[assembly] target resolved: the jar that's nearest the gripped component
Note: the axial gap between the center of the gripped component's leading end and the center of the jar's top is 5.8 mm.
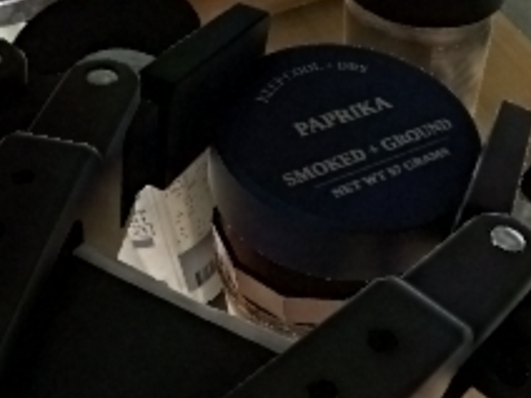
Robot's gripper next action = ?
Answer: Tilt the gripped component's tail end 8 degrees to the left and 5 degrees toward the viewer, pivoting on its bottom. Move the gripped component 2.9 mm to the left and 2.7 mm toward the viewer. Then push it straight on.
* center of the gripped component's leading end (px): [339, 174]
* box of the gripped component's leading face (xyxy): [208, 89, 464, 281]
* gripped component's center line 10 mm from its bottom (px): [347, 137]
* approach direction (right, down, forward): [0.00, 0.59, 0.80]
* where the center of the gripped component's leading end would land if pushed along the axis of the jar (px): [338, 192]
